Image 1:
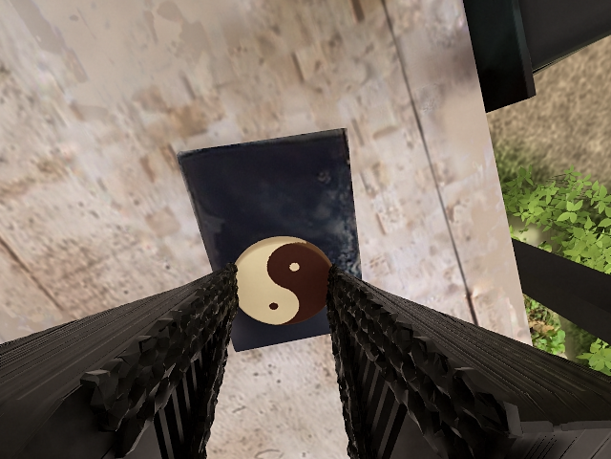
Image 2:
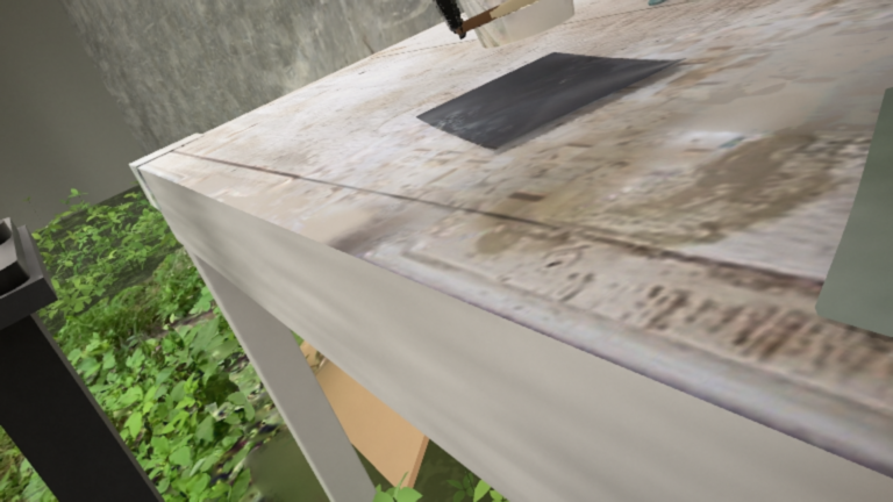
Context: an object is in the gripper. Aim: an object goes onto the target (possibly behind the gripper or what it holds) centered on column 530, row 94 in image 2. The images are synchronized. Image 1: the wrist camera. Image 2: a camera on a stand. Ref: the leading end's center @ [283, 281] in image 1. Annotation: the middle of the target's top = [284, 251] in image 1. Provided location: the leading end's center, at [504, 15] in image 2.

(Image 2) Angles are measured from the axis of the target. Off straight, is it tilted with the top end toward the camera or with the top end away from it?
Top away
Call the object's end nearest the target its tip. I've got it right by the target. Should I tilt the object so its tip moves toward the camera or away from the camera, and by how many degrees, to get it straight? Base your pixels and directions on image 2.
Tip away from the camera, 7°
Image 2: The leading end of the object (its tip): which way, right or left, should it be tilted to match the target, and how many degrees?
Left, 2°
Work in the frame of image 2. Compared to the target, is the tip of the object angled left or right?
Right.
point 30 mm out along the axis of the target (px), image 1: [283, 277]
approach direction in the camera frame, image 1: [-0.07, -0.29, 0.96]
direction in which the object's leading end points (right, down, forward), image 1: [-0.08, -0.40, 0.91]
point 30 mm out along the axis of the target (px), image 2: [507, 25]
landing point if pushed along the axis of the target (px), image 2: [530, 94]
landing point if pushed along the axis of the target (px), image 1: [284, 250]
